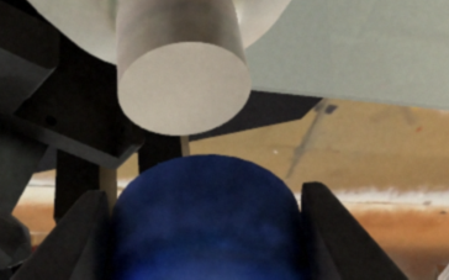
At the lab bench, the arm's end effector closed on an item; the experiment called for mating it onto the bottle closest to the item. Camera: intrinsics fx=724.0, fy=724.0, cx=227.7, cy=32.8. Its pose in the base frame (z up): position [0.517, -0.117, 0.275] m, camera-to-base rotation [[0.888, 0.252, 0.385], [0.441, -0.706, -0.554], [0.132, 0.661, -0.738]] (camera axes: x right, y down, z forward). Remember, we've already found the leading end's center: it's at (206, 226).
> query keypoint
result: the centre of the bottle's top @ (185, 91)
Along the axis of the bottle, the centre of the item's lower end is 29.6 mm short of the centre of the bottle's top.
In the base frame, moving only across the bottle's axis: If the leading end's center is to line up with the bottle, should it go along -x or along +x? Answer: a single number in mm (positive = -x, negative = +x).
-0.2

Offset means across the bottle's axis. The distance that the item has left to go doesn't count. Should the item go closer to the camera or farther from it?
Farther

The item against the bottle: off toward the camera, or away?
toward the camera

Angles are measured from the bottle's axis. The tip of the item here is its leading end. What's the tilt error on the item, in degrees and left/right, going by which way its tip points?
5° right

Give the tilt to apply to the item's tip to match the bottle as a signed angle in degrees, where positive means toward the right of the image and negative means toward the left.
-5°

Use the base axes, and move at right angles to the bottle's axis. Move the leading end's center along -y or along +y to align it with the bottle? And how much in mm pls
-y, 1.8 mm

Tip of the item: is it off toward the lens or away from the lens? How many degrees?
Away from the lens, 11°

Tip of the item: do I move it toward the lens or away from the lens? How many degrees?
Toward the lens, 11°

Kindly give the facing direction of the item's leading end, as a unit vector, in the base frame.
[0.16, -0.13, -0.98]

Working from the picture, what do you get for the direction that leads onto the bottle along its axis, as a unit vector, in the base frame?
[0.00, 0.00, -1.00]

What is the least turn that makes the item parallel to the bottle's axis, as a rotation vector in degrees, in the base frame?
[7, 9, 0]
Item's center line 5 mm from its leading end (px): (206, 252)
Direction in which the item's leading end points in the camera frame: [-0.04, -0.51, 0.86]
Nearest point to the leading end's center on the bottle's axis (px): (202, 233)
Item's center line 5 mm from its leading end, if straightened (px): (210, 256)
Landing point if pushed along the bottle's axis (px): (188, 84)
